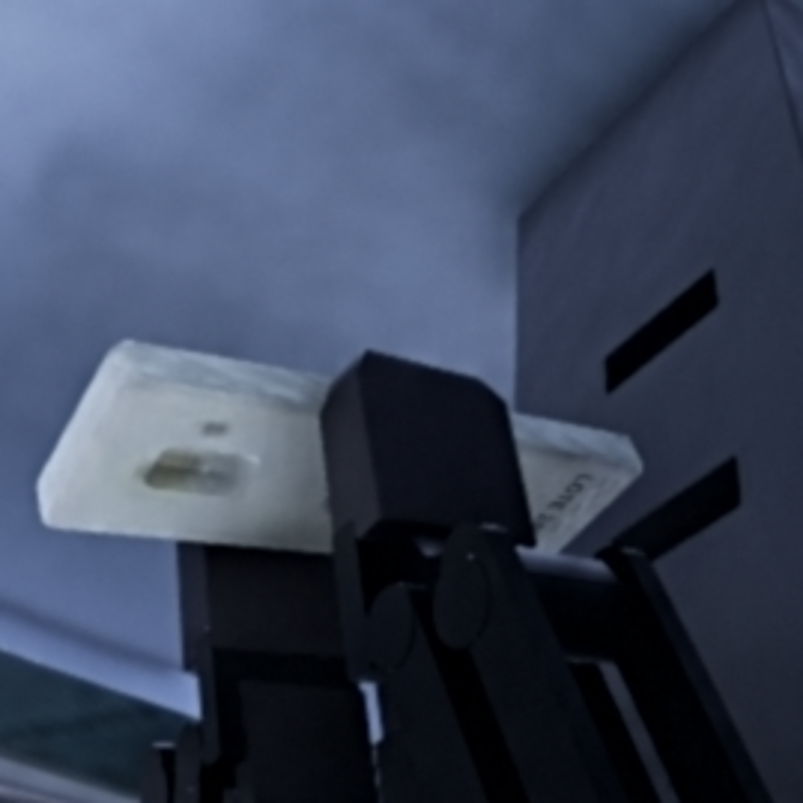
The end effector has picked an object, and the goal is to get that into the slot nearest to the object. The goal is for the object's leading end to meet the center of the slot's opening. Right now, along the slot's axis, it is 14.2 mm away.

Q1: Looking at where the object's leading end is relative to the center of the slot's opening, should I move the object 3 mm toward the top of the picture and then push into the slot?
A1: No. Tilt the object's back end 11° toward the top of the picture and 15° to the far side, pivoting on its leading end. Roll it 11° clockwise, as seen from its back end. Then make that move, and push it straight in.

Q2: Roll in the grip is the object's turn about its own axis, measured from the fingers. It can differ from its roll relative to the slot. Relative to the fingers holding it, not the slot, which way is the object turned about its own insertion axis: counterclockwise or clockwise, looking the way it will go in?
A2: Counterclockwise

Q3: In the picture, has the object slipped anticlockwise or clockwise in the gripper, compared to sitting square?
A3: anticlockwise
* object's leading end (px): [584, 506]
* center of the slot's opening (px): [672, 523]
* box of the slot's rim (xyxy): [610, 453, 742, 588]
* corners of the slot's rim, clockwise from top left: [610, 539], [736, 453], [742, 505], [611, 588]
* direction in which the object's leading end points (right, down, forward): [0.79, 0.08, 0.60]
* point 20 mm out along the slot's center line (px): [553, 470]
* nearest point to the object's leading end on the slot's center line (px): [589, 486]
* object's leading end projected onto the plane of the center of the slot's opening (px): [667, 542]
